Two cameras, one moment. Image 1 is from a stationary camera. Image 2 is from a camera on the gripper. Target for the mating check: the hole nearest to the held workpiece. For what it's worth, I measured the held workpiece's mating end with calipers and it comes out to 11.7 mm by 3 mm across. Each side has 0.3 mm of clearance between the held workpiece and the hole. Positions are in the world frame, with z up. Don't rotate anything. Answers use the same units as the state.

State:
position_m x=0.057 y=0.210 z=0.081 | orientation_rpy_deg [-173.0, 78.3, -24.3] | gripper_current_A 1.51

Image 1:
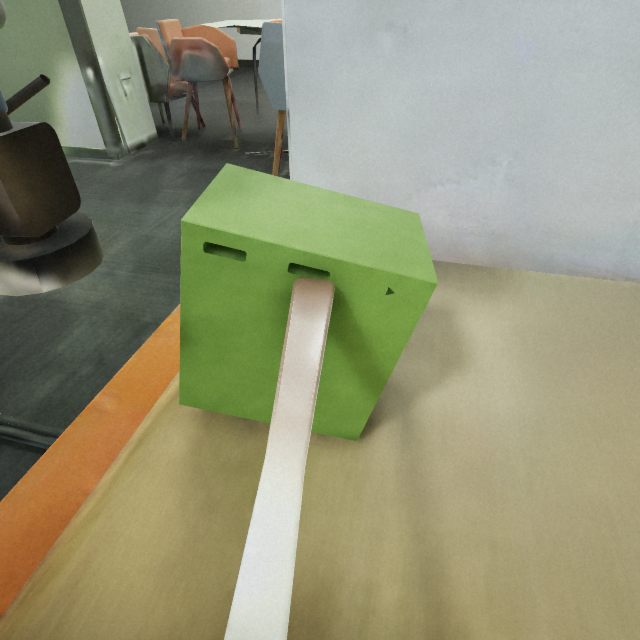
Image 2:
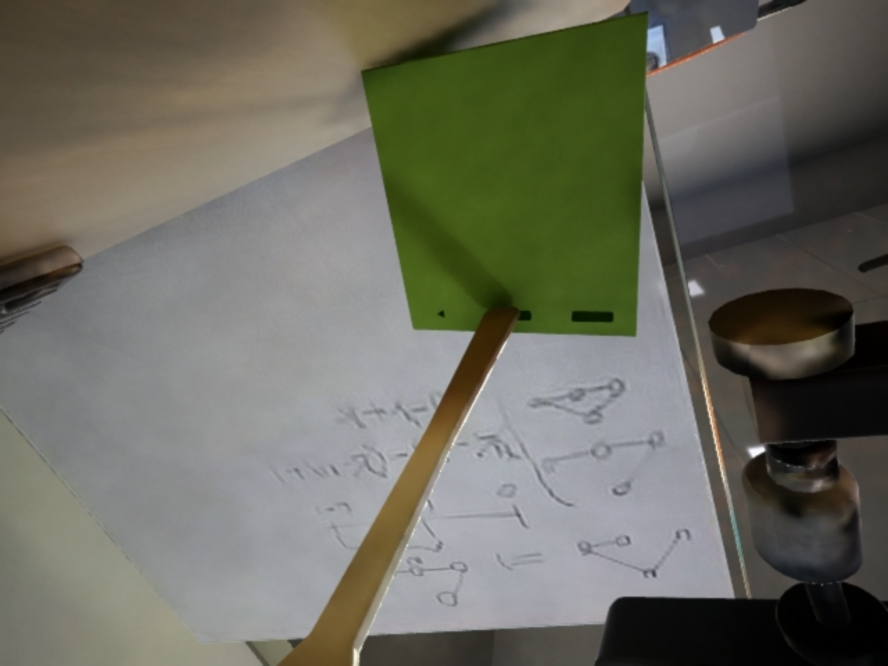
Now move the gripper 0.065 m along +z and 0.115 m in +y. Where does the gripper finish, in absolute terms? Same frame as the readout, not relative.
x=0.057 y=0.325 z=0.146
